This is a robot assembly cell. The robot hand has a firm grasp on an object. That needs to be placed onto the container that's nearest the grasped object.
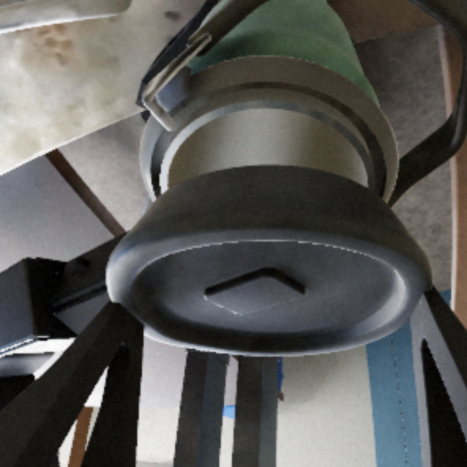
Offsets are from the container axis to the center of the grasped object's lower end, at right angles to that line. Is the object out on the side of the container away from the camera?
Yes
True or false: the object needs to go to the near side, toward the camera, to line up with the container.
True
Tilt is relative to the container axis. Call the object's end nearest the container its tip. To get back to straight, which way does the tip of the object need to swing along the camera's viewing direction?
Away from the camera
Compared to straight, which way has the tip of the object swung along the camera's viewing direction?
Toward the camera
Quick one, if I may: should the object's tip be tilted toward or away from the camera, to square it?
Away
